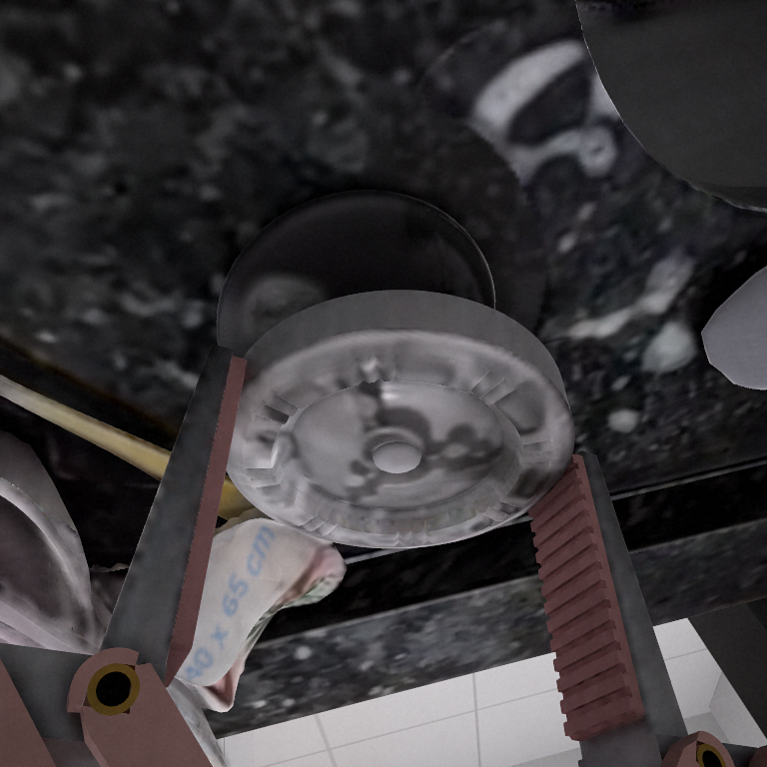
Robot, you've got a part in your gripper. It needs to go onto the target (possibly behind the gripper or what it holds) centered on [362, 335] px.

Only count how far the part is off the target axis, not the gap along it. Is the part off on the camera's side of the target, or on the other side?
the other side
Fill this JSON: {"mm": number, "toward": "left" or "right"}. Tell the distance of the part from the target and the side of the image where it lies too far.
{"mm": 1.1, "toward": "right"}
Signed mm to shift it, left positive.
1.1 mm
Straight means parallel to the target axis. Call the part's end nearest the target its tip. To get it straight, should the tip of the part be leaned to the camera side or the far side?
Lean it 7.2° to the far side.
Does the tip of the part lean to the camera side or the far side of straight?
It leans to the camera side, by 7.2°.
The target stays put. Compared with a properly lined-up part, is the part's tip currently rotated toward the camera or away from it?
The tip is rotated 7.2° toward the camera.
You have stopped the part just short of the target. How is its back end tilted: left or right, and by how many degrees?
Left, 13.0°
